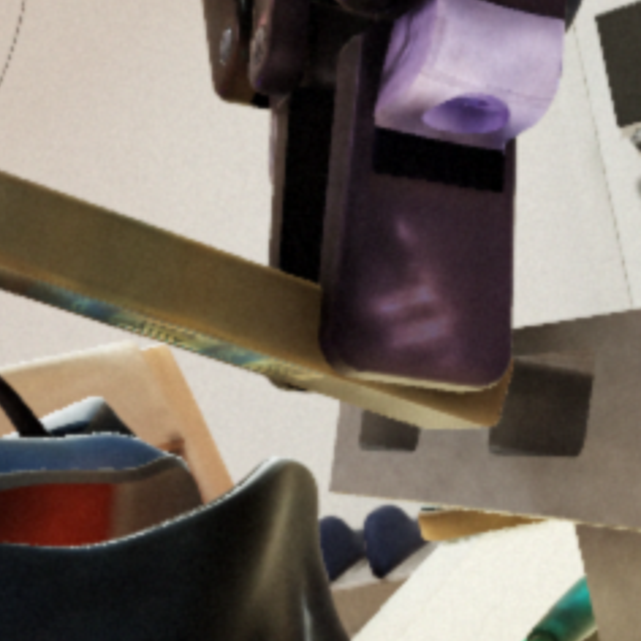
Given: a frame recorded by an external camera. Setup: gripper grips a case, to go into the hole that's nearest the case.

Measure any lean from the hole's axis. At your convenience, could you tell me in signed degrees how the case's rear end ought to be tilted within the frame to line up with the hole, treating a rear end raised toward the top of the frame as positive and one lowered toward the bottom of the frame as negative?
-9°

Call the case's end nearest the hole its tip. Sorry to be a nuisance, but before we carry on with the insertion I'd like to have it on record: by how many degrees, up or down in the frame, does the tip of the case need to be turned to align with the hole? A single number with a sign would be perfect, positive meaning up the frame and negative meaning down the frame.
+9°

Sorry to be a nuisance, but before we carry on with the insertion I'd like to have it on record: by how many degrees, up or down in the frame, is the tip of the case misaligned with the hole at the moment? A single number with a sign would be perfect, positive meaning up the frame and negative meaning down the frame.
-9°

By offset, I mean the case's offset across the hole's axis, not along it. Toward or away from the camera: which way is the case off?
Away from the camera

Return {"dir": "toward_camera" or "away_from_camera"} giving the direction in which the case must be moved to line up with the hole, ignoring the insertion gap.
{"dir": "toward_camera"}

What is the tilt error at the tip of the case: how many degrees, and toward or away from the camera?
2° toward the camera

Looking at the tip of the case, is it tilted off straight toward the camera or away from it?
Toward
